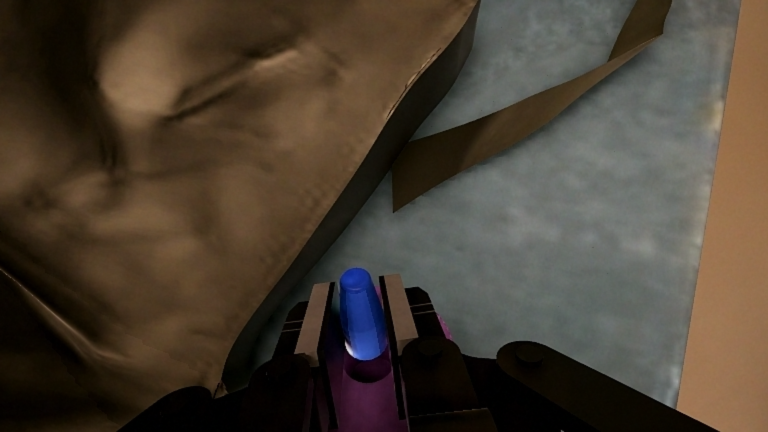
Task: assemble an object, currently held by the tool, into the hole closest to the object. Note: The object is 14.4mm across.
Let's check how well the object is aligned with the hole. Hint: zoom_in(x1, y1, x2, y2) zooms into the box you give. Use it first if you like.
zoom_in(270, 260, 440, 430)
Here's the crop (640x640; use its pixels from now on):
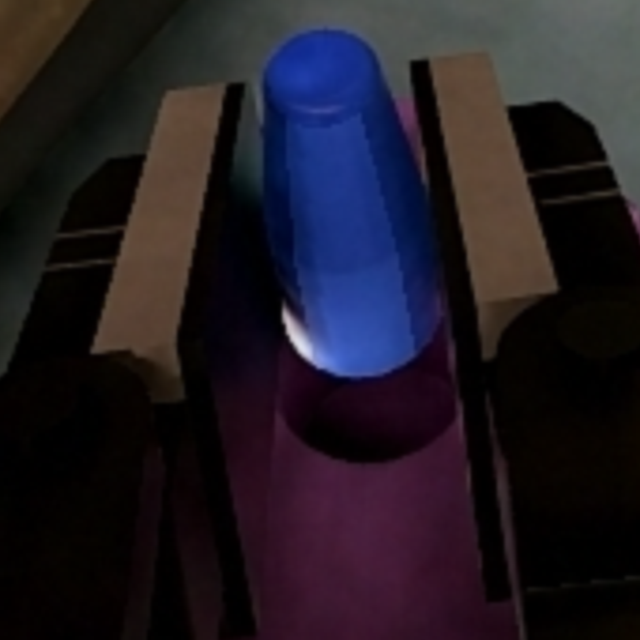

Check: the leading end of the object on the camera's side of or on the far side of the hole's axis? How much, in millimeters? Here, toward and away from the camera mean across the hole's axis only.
Far side, 3.9 mm

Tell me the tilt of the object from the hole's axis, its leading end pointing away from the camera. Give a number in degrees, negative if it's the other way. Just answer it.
0

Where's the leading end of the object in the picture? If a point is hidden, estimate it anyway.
(363, 303)

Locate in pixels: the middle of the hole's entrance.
(372, 358)

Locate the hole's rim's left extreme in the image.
(268, 382)

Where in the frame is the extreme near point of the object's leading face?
(378, 378)

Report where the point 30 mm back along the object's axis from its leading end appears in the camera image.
(325, 97)

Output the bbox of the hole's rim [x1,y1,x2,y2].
[268, 263, 478, 463]

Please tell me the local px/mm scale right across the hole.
11.2

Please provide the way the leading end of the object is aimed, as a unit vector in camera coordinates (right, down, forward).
[0.07, 0.75, 0.66]

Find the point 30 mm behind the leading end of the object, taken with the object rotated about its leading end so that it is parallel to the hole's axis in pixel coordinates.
(324, 99)

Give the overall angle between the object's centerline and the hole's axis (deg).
0°
